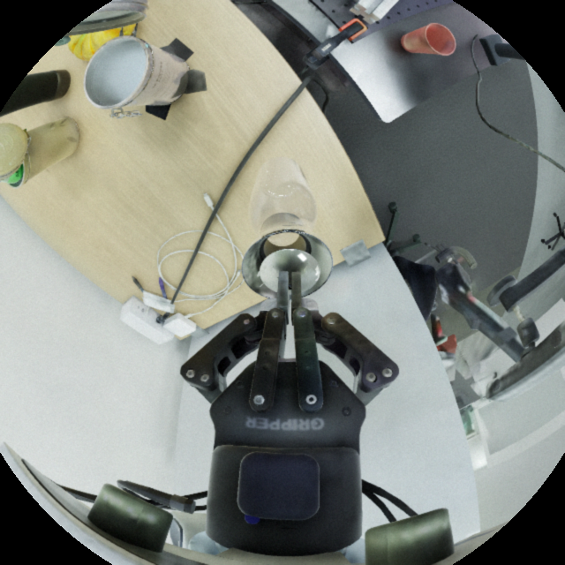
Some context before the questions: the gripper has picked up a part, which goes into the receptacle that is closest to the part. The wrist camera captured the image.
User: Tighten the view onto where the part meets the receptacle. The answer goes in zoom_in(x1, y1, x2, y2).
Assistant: zoom_in(250, 200, 400, 350)
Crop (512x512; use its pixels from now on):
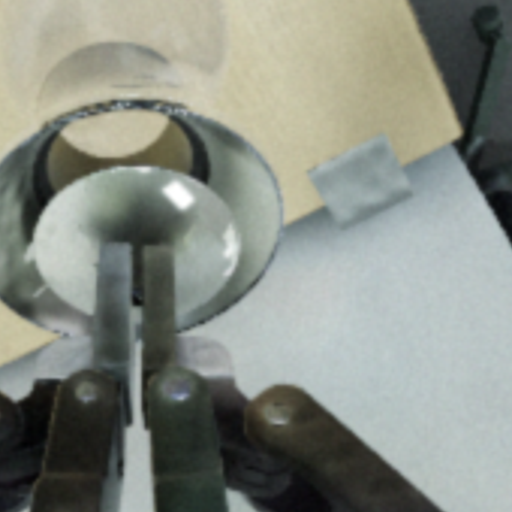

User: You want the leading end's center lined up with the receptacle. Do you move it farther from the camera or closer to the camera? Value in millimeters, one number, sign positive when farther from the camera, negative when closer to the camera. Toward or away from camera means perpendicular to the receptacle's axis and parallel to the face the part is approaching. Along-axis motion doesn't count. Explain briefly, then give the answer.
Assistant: Leading end at (136, 232), receptacle at (131, 238)
Gap along the axis ≈ 2.3 mm
Pushed straight in, it lands at (135, 226)
Its miss has a component of 12.1 px closer to the camera
Scale that way ≈ 2.91 px/mm
Offset = 12.1 / 2.91 = 4.2 mm
Answer: 4.2

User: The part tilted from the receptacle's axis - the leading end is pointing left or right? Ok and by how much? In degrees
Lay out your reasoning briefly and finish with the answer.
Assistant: Leading end at (136, 232)
20 mm back along its center line: (137, 288)
If it were straight, that would be at (142, 289)
The difference has a component of 5.4 px left
At about 4.26 px/mm, that's 5.4 / 4.26 = 1.3 mm
Its rear end leans asin(1.3 / 20) = 4° that way, so its leading end points right
Answer: 4° right

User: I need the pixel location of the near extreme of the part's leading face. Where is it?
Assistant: (128, 160)

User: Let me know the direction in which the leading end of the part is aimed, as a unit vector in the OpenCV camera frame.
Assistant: [0.01, -0.70, 0.72]

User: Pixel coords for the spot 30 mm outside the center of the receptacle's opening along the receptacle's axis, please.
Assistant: (140, 325)

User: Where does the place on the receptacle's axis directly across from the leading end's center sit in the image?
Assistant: (131, 244)
